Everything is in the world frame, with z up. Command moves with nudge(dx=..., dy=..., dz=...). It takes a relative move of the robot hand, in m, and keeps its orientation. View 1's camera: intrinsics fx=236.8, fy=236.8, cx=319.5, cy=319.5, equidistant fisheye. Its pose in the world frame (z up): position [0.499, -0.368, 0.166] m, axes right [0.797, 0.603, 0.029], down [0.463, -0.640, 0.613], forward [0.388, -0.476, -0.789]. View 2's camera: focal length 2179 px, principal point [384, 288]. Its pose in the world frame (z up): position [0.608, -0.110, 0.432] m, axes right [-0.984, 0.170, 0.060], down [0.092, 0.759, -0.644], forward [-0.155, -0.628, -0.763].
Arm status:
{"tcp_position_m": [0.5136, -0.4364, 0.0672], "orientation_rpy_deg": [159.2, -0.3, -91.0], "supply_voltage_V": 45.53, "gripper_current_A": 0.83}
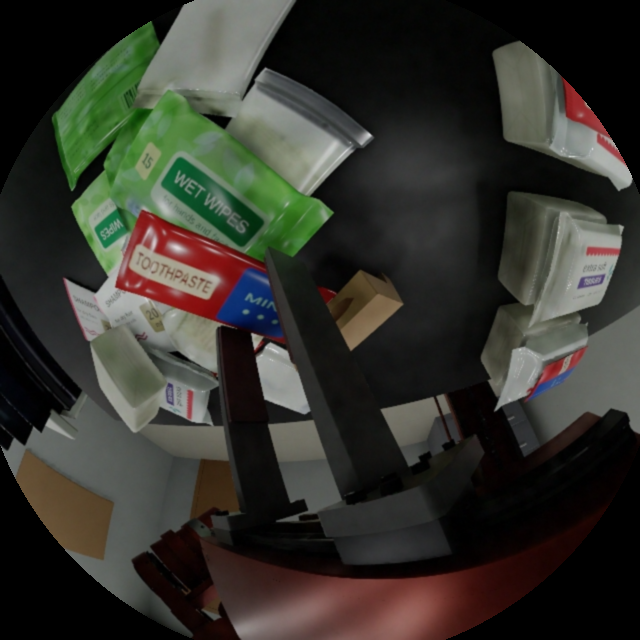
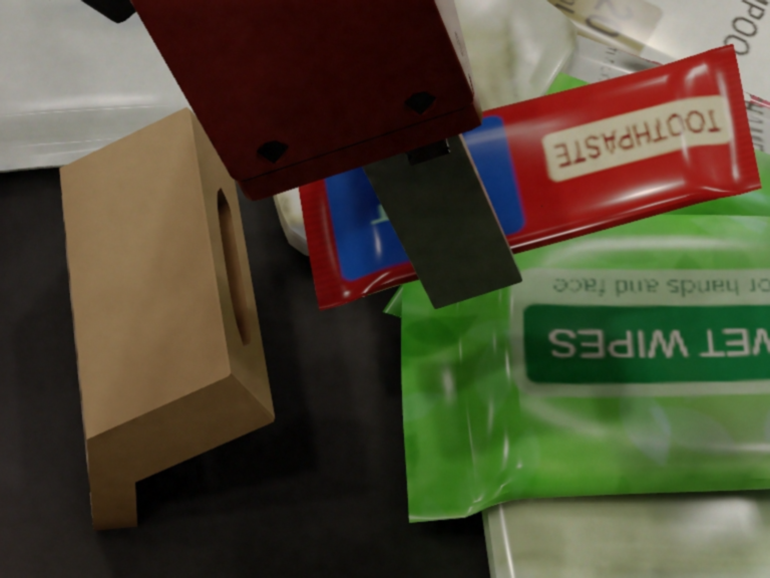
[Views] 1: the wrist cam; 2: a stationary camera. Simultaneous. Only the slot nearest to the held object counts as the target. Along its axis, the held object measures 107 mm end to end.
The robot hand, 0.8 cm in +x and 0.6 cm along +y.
nudge(dx=0.0080, dy=0.0060, dz=0.0000)
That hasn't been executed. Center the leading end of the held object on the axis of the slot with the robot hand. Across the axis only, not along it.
nudge(dx=-0.0020, dy=-0.0038, dz=-0.0036)
